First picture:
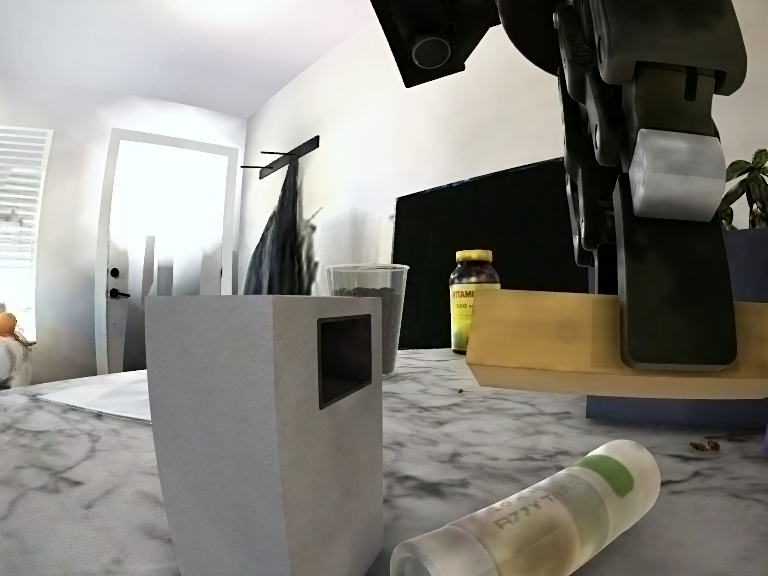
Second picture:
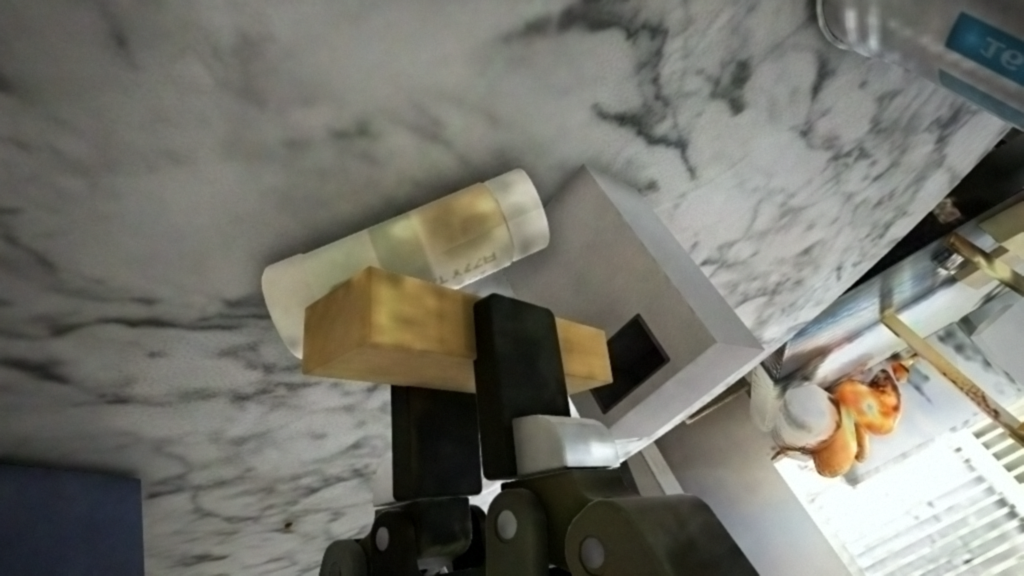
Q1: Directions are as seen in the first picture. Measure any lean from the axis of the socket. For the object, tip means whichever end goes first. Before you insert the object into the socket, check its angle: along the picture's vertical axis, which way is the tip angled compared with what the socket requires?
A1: Up

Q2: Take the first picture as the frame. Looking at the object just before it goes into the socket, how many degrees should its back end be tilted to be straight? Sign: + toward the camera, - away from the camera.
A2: -2°

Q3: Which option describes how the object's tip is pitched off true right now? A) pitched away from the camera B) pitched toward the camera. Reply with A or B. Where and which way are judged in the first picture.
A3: A

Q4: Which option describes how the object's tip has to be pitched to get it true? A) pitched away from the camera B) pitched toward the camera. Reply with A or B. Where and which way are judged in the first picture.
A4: B

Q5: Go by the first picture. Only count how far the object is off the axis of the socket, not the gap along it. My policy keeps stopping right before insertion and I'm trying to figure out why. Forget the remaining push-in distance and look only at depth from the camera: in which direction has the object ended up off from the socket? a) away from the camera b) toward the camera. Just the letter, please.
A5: b

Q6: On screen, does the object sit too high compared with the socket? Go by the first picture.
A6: Yes
